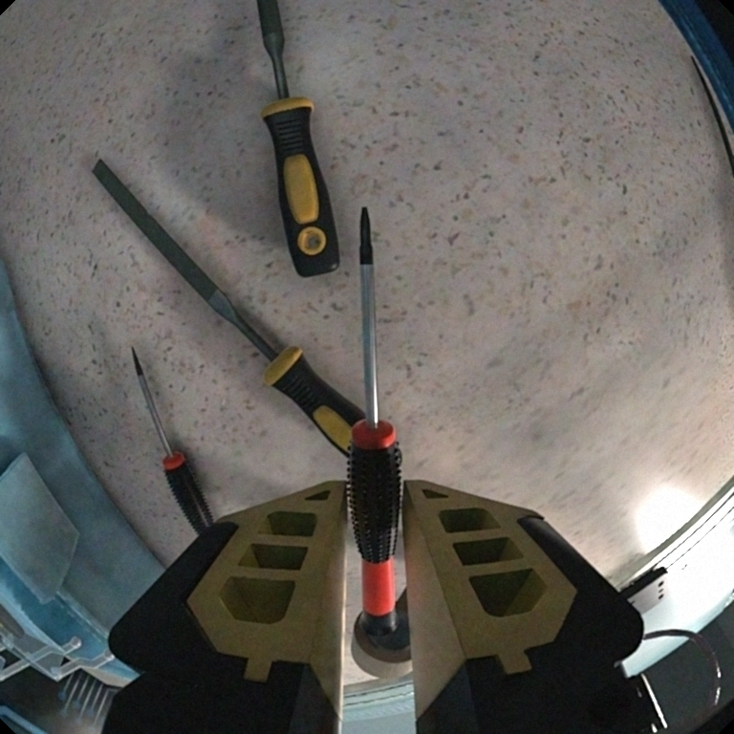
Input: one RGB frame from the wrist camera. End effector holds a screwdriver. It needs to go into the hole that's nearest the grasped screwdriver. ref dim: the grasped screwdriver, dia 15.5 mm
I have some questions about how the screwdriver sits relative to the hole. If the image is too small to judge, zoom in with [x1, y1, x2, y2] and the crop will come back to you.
[290, 530, 440, 680]
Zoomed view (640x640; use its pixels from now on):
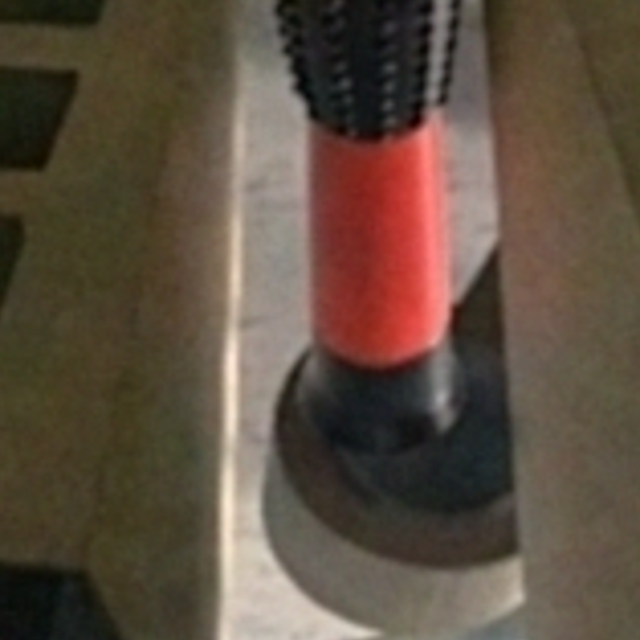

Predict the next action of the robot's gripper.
Tilt the screwdriver's rear end 7 degrees right and 2 degrees farther from the camera, pivoting on its leading end. Shift the screwdriver 6.2 mm right and 1.8 mm closer to the camera. Then guide it straight in.
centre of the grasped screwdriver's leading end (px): x=381, y=396
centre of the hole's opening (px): x=439, y=429
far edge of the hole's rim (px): x=460, y=350
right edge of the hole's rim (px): x=539, y=449
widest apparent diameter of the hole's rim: 204 px
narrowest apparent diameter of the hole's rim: 166 px
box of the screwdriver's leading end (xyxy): [300, 332, 462, 463]
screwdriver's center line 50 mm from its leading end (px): x=371, y=81
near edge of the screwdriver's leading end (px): x=361, y=462
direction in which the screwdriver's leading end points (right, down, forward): [0.04, 0.94, 0.34]

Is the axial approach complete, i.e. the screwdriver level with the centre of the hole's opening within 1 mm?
yes
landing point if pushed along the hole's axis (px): x=380, y=400
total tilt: 7 degrees
